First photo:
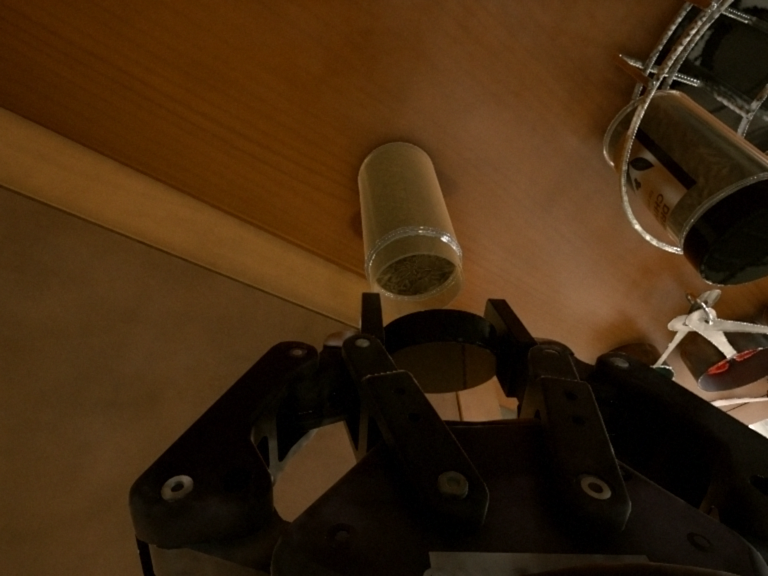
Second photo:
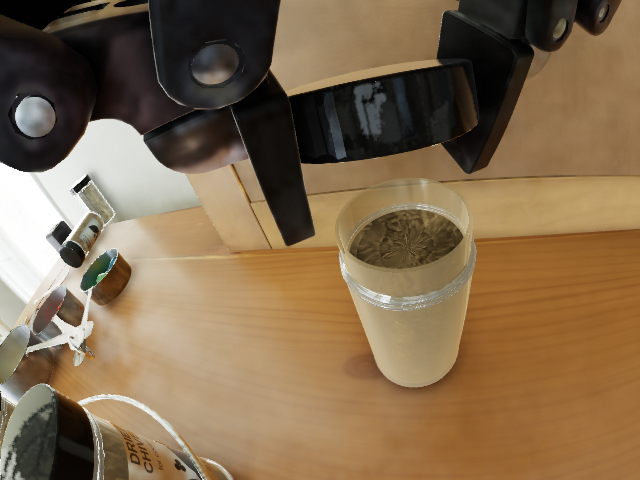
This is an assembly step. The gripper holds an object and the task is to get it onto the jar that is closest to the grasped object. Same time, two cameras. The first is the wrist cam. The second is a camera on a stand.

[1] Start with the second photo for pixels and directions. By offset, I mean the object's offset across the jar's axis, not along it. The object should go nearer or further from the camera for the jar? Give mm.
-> Further, 2.1 mm.
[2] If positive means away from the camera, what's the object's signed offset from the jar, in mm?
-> -2.1 mm
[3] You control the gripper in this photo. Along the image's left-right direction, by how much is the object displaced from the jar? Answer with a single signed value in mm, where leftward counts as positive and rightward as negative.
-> +2.1 mm
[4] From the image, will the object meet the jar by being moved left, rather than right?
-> No
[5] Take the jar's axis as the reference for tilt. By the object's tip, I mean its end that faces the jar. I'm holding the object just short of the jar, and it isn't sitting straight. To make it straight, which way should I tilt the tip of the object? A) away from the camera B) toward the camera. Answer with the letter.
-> A
